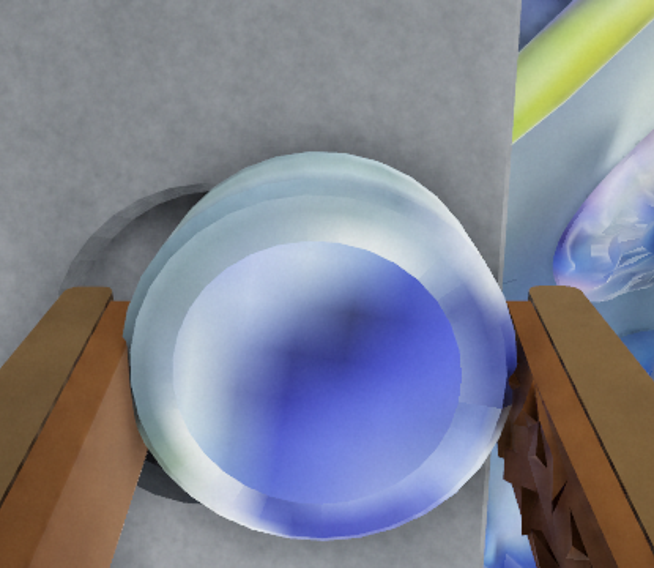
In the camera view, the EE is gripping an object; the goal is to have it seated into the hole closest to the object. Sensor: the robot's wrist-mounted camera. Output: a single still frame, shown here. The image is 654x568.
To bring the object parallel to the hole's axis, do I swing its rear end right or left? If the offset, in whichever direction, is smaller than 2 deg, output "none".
none
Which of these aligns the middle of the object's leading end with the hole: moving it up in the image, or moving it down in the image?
Down
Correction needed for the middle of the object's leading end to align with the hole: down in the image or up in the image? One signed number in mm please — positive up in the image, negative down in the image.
-3.3
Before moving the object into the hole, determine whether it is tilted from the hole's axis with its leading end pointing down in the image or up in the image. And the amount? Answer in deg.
Up, 16.8 deg
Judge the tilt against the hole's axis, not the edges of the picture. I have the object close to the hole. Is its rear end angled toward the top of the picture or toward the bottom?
Bottom
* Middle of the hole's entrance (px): (207, 345)
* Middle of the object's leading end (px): (318, 317)
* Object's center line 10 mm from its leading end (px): (315, 361)
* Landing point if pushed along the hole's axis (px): (318, 313)
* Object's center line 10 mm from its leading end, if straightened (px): (316, 326)
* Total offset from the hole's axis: 11.8 mm
